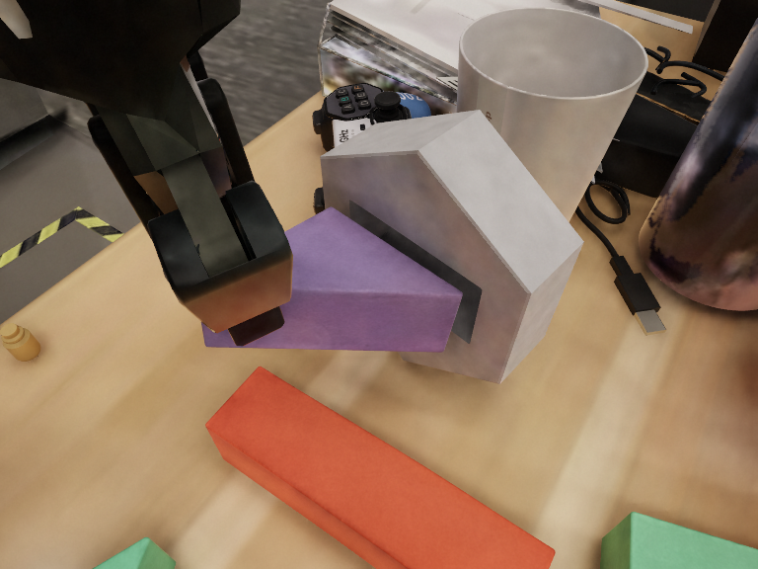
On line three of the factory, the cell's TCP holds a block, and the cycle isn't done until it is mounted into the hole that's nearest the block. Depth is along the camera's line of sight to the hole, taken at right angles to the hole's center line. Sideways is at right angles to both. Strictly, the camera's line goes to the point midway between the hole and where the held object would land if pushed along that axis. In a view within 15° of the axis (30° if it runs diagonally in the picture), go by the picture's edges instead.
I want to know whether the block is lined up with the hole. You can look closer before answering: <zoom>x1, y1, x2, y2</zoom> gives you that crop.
<zoom>210, 130, 600, 520</zoom>
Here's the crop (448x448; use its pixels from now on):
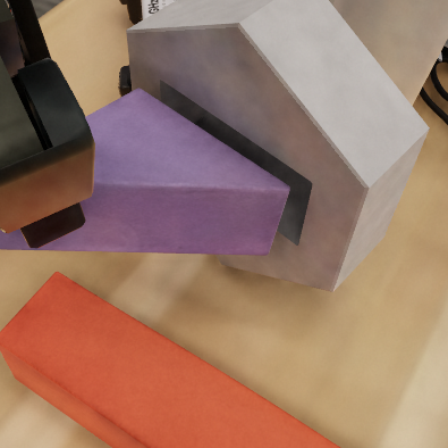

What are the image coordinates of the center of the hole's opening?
(228, 162)

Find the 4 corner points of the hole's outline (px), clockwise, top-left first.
(159, 78), (313, 182), (298, 246), (163, 146)

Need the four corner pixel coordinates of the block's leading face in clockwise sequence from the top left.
(139, 85), (292, 186), (270, 253), (134, 155)

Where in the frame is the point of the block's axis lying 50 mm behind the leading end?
(112, 238)

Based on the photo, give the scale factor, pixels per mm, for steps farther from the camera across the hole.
1.3

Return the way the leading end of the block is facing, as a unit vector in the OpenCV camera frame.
[0.65, -0.49, 0.59]

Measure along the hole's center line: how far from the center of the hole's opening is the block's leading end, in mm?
8 mm

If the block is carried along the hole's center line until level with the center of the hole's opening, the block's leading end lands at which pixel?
(217, 158)

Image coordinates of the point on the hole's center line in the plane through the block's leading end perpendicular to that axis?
(215, 172)

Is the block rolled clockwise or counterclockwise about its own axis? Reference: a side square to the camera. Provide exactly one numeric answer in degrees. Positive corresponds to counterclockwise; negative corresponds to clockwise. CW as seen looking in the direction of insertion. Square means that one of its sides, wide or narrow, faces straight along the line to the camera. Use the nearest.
29

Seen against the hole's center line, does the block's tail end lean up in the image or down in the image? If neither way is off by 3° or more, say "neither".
neither

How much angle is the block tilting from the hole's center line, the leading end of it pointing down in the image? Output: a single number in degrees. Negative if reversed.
1

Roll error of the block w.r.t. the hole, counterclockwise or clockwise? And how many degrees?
Clockwise, 2°

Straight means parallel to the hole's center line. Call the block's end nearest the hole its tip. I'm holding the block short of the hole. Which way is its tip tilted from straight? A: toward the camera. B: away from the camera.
B

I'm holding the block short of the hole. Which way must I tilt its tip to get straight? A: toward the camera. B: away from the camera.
A

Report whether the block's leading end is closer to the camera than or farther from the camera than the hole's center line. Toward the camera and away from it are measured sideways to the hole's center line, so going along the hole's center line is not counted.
Farther

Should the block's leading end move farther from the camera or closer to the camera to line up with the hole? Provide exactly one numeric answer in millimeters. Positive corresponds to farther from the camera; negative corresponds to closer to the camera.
-5
